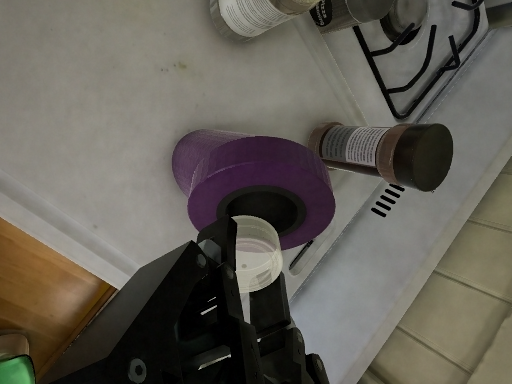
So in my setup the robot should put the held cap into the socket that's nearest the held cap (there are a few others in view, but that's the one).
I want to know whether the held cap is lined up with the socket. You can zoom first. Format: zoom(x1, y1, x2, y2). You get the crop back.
zoom(170, 160, 340, 330)
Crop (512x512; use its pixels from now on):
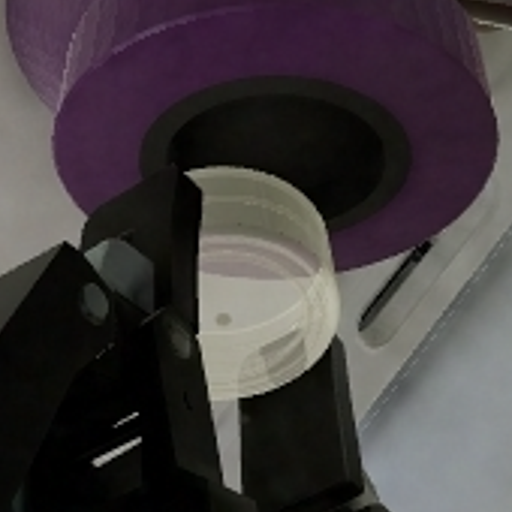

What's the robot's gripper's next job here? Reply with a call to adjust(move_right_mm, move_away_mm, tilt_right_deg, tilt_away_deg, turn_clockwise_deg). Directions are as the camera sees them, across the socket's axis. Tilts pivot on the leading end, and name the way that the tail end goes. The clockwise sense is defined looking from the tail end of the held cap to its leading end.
adjust(11.5, 0.8, -4, 17, 0)

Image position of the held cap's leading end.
[219, 255]

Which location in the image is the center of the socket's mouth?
[275, 167]

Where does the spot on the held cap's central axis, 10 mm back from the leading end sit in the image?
[221, 290]

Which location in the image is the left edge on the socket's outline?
[164, 167]

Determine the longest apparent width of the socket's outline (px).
220

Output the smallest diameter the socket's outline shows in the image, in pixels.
134

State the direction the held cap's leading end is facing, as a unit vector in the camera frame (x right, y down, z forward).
[-0.07, -0.53, 0.85]

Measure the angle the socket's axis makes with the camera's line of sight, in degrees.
52.8

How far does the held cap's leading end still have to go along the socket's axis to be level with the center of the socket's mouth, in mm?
22.7 mm

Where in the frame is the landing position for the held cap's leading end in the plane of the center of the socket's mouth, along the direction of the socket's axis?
[222, 165]

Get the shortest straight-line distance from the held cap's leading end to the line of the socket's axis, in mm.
11.5
